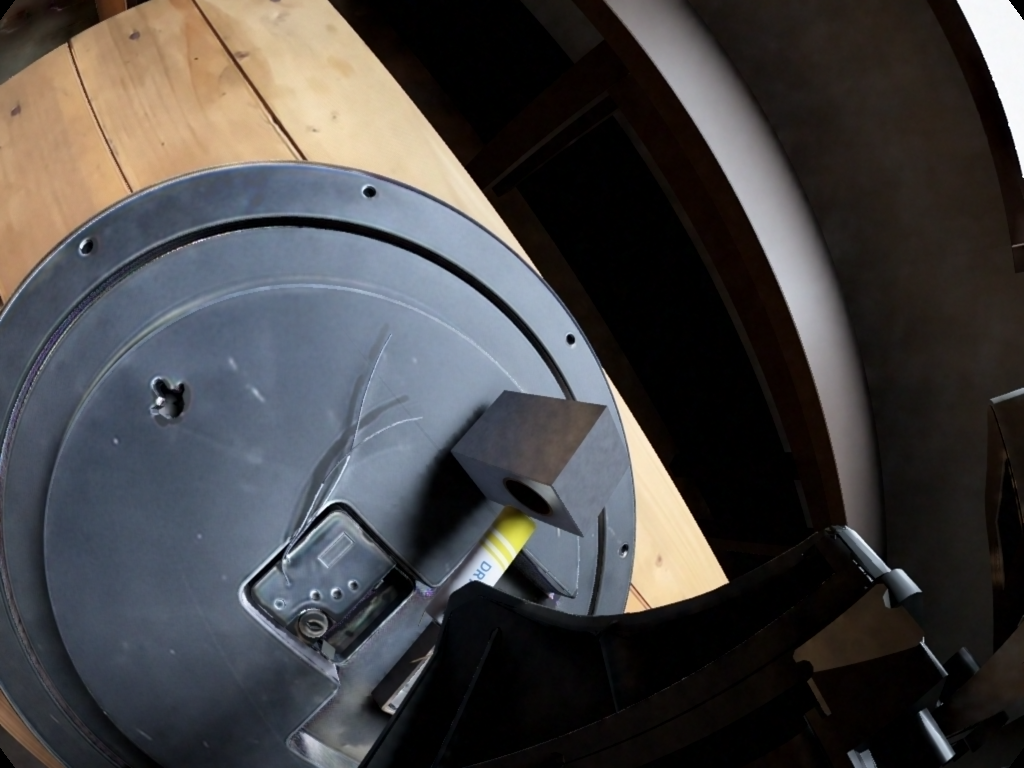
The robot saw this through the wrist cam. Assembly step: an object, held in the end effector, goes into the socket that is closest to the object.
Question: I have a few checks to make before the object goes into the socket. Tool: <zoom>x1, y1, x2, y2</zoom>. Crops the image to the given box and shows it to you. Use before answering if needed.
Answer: <zoom>450, 450, 590, 590</zoom>
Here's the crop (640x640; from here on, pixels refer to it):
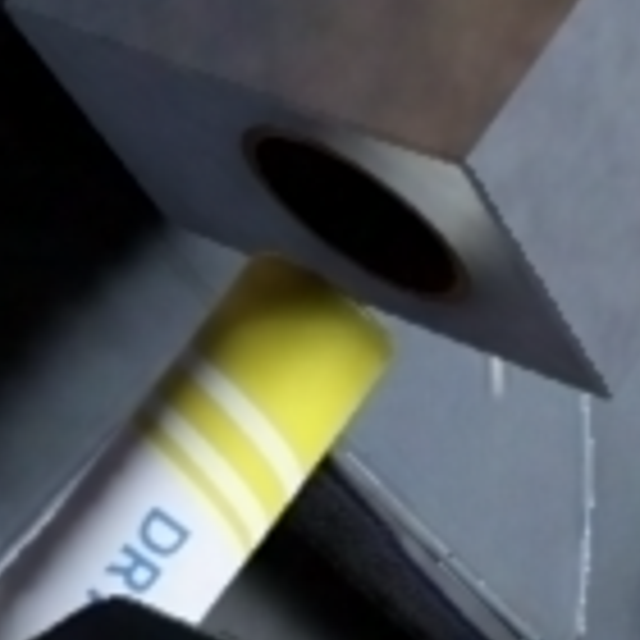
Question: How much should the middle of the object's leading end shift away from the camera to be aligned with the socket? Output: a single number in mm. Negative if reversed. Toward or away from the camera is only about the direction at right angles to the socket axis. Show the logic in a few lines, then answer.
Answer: Leading end at (328, 297), socket at (354, 217)
Gap along the axis ≈ 5.8 mm
Pushed straight in, it lands at (369, 242)
Its miss has a component of 11.2 px away from the camera
Scale that way ≈ 3.78 px/mm
Offset = 11.2 / 3.78 = 3.0 mm
So: -3.0
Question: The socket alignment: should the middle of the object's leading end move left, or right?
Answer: Left
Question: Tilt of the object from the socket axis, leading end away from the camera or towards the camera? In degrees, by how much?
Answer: Towards, 3 degrees
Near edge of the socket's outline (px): (377, 184)
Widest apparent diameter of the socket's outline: 244 px
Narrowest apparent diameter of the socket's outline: 75 px
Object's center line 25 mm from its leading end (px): (142, 545)
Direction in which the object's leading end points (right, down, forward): [0.58, -0.69, 0.43]
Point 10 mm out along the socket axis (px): (281, 313)
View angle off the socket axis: 72 degrees
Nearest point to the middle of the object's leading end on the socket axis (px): (312, 273)
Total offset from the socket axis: 3.7 mm
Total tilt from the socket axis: 3 degrees
